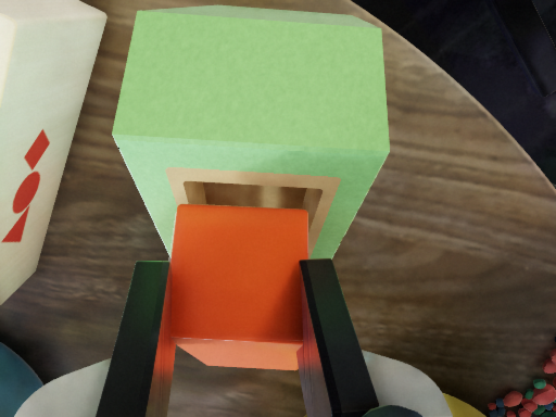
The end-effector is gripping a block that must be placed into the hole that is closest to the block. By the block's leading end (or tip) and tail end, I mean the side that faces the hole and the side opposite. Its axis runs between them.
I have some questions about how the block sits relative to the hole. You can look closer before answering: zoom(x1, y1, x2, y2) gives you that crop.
zoom(120, 140, 390, 410)
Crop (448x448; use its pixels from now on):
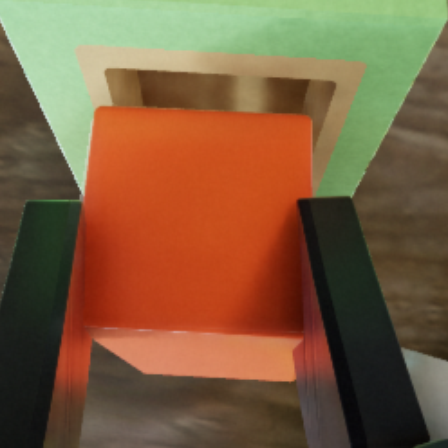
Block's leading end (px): [216, 179]
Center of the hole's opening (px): [218, 155]
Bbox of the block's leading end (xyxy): [93, 102, 313, 230]
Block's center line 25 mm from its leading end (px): [204, 332]
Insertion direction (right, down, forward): [0.03, -0.91, 0.40]
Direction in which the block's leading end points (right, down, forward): [0.05, -0.92, 0.40]
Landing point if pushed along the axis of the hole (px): [217, 163]
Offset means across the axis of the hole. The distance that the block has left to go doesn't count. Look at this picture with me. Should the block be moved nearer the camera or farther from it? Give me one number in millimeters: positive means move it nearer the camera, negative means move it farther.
+3.6 mm
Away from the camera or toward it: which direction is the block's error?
Away from the camera.
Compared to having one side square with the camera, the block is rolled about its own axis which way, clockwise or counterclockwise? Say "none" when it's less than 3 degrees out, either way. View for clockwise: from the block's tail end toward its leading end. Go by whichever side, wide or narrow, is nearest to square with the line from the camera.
Counterclockwise
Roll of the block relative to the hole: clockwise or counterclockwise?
Counterclockwise
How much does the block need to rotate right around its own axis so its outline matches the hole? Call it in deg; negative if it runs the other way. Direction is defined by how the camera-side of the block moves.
4.0
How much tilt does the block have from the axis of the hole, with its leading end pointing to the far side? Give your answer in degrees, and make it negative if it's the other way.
-0.4
